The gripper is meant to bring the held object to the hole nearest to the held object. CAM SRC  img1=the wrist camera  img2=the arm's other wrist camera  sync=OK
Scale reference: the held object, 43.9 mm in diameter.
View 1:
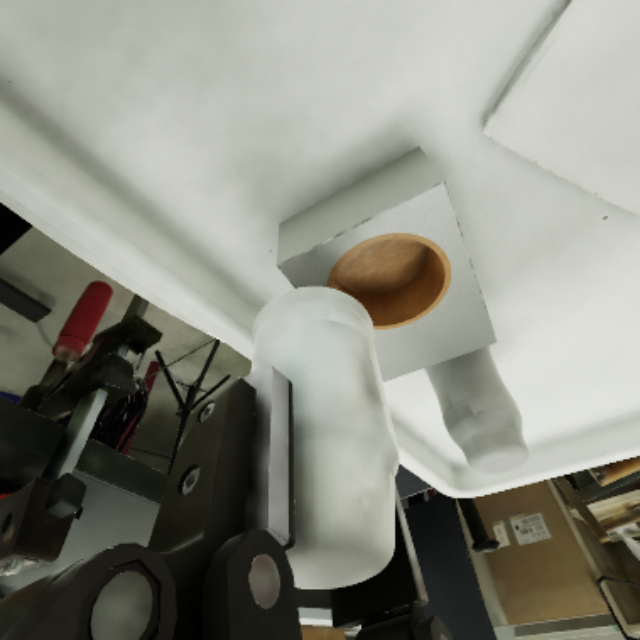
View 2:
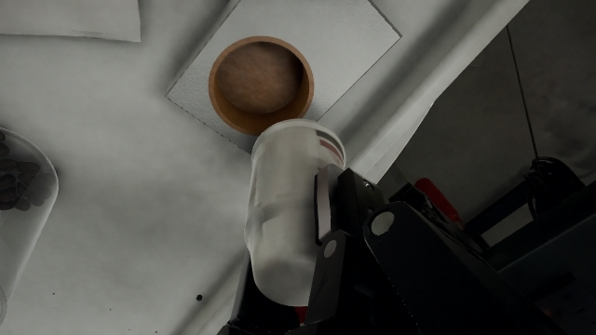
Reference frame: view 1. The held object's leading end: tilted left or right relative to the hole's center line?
left
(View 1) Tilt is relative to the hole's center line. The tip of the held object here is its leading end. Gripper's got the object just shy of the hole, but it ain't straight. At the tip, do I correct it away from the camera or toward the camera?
Toward
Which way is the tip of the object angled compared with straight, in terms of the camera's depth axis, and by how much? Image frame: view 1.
Away from the camera, 7.2°
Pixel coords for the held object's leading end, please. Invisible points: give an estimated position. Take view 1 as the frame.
[313, 335]
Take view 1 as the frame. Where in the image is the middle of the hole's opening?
[388, 287]
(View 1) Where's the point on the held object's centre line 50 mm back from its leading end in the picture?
[320, 467]
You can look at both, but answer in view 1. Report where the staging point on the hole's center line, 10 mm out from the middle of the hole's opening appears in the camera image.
[393, 304]
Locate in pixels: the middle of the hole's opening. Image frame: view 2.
[262, 89]
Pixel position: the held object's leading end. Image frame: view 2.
[298, 159]
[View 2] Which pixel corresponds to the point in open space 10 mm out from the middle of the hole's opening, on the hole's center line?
[263, 98]
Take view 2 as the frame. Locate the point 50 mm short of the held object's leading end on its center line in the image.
[298, 236]
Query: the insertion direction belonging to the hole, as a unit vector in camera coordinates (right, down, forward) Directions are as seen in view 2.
[-0.12, -0.55, 0.83]
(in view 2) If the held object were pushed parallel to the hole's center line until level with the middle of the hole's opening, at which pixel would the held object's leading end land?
[293, 139]
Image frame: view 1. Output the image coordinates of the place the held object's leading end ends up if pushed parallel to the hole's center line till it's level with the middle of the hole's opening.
[311, 300]
